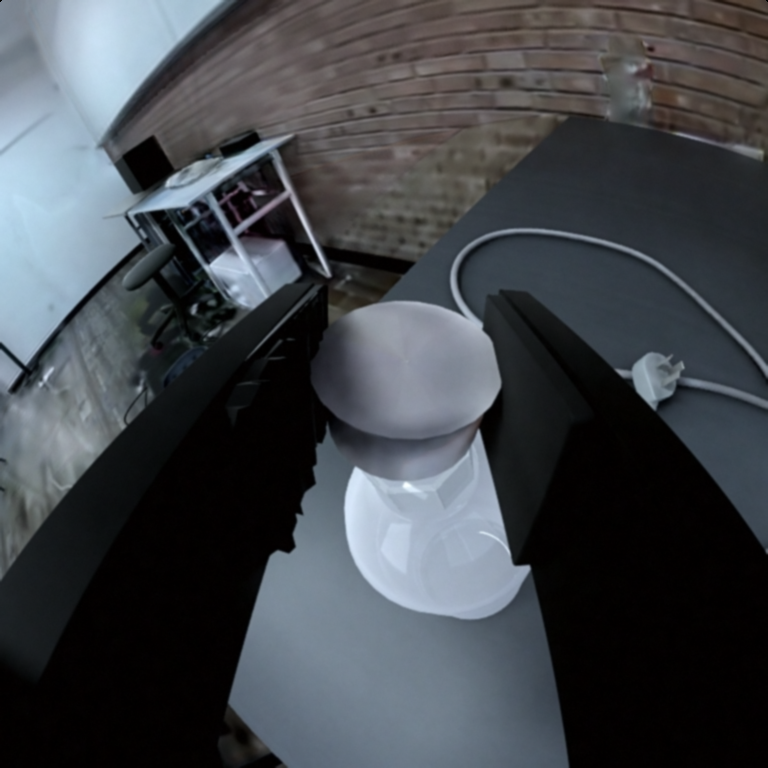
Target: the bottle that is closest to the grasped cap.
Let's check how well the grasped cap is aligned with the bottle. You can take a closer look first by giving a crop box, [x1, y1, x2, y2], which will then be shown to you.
[320, 260, 580, 520]
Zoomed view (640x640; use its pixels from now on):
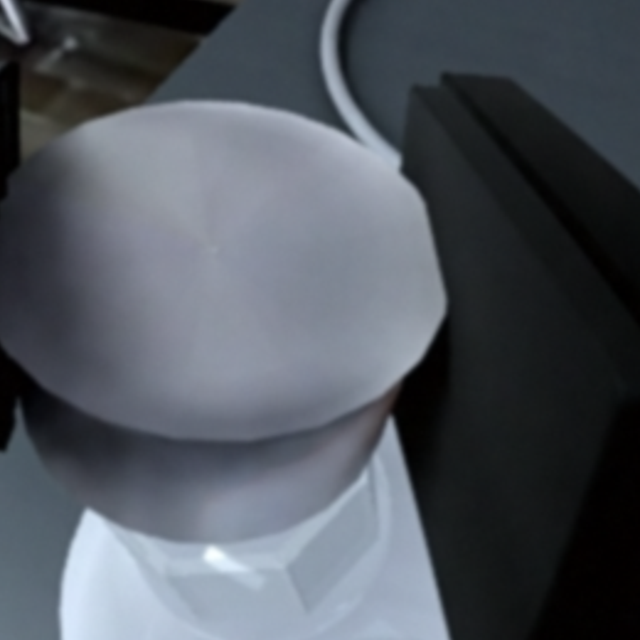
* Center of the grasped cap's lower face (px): x=204, y=380
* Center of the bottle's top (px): x=225, y=441
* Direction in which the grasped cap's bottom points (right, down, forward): [0.00, 0.67, 0.74]
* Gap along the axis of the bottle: 6 mm
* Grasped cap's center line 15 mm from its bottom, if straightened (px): x=155, y=271
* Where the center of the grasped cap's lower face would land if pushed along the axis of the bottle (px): x=219, y=413
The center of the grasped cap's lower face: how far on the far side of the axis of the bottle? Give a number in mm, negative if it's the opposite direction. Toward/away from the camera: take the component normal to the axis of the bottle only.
3
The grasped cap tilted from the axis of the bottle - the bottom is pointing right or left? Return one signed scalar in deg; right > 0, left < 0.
-17
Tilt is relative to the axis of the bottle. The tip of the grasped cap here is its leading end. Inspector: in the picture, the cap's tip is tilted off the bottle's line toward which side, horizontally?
Left
